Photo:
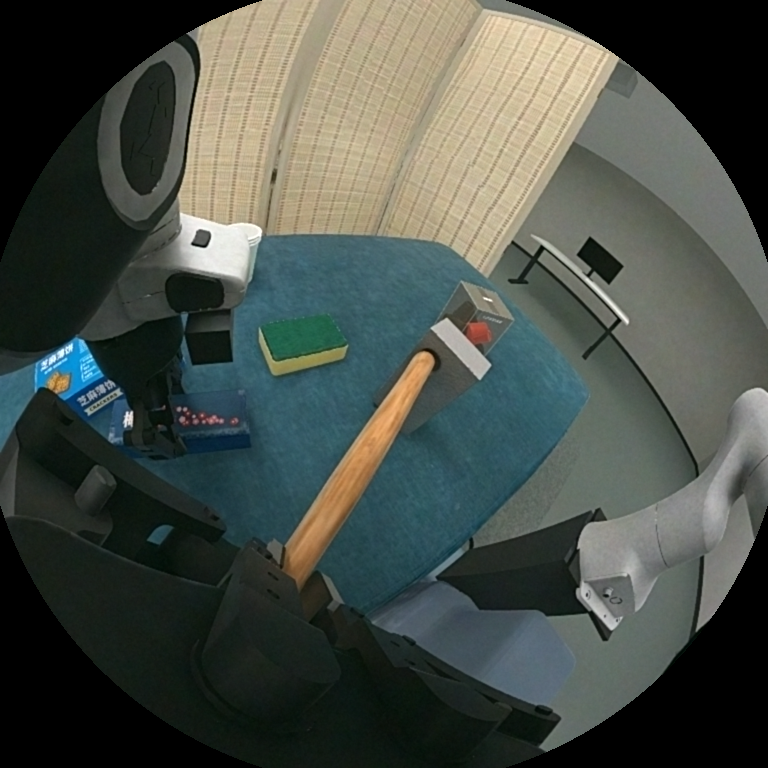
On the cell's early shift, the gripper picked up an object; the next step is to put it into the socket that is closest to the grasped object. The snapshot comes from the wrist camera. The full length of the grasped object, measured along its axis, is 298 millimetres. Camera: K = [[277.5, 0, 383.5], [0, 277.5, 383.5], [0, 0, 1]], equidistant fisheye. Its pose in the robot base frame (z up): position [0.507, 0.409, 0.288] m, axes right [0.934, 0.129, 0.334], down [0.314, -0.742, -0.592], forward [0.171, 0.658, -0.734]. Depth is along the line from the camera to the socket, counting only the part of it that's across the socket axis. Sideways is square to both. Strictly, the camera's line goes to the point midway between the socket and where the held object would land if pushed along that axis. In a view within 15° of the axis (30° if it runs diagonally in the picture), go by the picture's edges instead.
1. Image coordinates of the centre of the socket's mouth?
(427, 362)

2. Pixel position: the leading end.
(423, 362)

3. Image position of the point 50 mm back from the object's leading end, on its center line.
(408, 387)

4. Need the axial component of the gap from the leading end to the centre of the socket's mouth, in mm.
4 mm

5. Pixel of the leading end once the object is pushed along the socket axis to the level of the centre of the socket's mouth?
(425, 360)

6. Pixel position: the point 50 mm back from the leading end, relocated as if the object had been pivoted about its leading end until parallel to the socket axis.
(393, 385)

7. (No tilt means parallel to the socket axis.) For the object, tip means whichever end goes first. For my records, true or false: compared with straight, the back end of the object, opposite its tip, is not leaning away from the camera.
True

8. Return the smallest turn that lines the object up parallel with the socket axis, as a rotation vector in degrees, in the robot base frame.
[9, -6, -13]

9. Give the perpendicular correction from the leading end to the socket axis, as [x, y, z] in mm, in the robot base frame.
[2.2, -1.4, 0.3]

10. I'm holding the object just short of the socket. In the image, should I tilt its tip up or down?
Down
